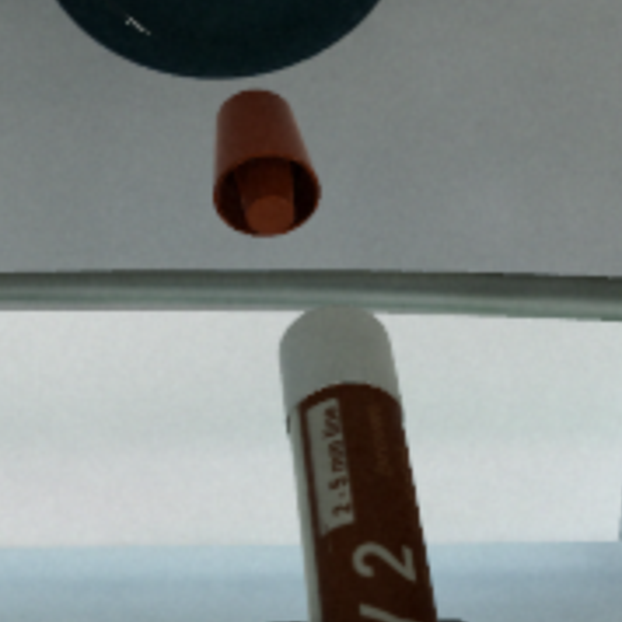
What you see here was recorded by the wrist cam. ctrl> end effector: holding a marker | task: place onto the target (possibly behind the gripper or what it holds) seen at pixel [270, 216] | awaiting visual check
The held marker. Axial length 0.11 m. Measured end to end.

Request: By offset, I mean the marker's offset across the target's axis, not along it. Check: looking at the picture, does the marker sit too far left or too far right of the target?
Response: Too far right

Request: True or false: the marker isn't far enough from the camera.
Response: False

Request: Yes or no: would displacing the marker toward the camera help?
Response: Yes

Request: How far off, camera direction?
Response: 3.8 mm too far from the camera.
